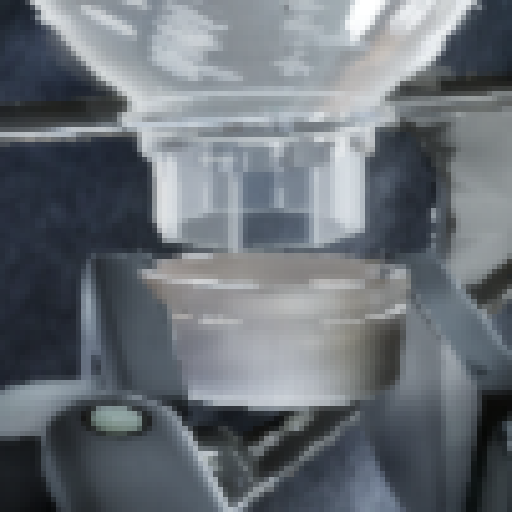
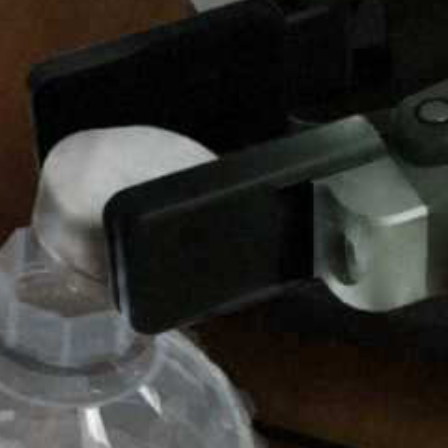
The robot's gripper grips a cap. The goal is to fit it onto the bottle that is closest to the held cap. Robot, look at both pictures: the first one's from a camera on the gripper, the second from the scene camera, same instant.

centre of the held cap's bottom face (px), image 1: (273, 269)
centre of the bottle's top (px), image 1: (258, 227)
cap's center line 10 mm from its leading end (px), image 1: (270, 363)
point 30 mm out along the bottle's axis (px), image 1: (258, 483)
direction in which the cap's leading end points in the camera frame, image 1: [0.00, -1.00, -0.03]
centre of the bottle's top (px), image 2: (71, 270)
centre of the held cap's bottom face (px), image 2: (129, 245)
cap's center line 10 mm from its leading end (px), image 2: (140, 187)
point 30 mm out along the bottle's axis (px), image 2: (84, 100)
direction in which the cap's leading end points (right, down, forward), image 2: [-0.12, 0.78, 0.61]
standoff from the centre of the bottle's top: 3 mm
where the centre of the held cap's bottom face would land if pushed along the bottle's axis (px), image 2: (128, 259)
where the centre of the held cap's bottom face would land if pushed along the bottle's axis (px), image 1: (273, 245)

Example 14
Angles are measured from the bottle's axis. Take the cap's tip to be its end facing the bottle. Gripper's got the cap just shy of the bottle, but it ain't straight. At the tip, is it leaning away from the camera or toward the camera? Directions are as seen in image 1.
Away

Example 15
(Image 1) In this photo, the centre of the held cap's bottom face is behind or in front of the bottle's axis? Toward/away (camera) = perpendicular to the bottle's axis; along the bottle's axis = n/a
in front

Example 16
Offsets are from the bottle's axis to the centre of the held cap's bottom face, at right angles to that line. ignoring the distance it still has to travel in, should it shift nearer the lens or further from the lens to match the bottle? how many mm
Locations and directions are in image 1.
further from the lens, 9 mm

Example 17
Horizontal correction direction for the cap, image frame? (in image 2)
left

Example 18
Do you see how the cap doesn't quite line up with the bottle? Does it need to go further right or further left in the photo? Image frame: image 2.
It needs to go further left.
